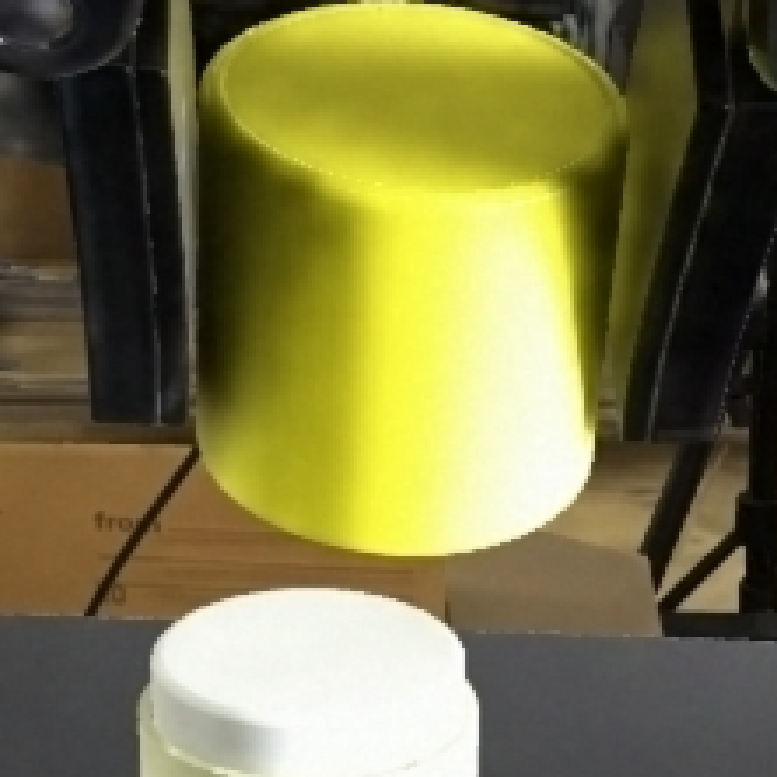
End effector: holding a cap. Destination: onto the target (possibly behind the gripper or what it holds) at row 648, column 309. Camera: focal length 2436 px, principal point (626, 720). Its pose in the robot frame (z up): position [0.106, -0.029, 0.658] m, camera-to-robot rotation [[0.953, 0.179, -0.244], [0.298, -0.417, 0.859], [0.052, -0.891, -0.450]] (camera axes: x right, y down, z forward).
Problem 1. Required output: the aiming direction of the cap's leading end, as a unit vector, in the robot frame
[-0.13, 0.21, -0.97]

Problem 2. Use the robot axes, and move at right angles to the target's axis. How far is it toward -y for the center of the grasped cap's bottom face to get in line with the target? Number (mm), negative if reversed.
4

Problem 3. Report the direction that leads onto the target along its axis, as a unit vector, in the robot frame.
[0.00, 0.00, -1.00]

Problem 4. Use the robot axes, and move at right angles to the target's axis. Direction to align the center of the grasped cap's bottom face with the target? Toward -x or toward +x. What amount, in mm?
-x, 6 mm

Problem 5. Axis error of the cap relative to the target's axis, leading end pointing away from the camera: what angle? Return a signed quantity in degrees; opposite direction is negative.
14

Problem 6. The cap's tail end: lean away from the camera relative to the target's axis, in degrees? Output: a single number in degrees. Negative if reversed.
-14

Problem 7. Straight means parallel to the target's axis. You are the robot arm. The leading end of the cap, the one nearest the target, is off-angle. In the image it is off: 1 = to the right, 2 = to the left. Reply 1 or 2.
2

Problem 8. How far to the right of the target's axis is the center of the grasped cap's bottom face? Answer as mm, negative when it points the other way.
7

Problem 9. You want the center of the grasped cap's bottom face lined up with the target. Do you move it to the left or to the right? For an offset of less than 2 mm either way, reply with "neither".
Left

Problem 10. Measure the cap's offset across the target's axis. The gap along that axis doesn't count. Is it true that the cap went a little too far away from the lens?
Yes
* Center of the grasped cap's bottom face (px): (396, 437)
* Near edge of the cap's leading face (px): (397, 557)
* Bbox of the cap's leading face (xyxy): [196, 330, 591, 557]
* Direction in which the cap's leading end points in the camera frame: [-0.11, 0.75, 0.65]
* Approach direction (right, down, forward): [-0.05, 0.89, 0.45]
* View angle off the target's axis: 65°
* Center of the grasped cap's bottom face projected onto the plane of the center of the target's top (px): (394, 639)
